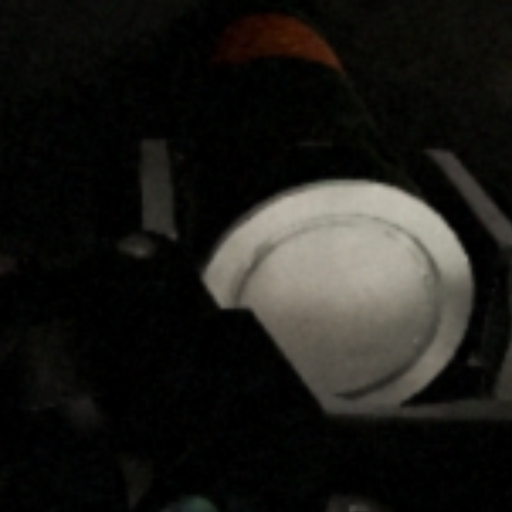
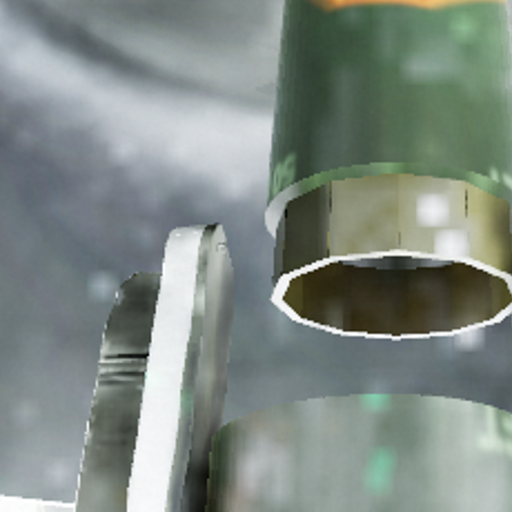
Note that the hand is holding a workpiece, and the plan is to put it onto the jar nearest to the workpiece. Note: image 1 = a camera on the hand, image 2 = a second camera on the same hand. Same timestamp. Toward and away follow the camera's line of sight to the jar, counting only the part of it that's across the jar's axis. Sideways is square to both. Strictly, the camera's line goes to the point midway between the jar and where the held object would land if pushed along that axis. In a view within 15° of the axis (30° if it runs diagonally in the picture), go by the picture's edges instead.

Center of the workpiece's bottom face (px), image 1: (311, 264)
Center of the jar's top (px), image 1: (305, 233)
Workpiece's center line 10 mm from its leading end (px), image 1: (325, 296)
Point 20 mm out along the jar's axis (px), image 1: (325, 295)
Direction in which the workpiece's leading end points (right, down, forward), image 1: [-0.02, -0.40, 0.91]
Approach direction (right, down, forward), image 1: [0.02, -0.47, 0.88]
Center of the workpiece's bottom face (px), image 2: (372, 446)
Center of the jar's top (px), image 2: (397, 300)
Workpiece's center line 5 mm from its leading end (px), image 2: (373, 489)
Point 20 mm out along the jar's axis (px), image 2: (397, 450)
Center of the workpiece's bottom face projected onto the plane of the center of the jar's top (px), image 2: (375, 285)
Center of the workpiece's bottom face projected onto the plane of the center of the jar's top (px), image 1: (291, 202)
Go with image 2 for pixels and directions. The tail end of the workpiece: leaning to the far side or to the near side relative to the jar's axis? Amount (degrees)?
4.0° to the near side
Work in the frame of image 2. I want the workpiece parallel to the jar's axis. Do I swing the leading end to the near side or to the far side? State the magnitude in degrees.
4.0° to the near side
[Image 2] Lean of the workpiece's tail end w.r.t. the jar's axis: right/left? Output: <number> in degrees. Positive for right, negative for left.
2.3
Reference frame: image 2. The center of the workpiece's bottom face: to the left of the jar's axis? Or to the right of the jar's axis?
Left
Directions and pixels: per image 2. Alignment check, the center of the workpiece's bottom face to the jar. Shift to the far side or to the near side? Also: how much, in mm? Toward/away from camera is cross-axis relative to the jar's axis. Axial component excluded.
6.2 mm to the far side
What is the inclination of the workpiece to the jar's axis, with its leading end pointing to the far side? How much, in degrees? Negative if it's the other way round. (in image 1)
2.9
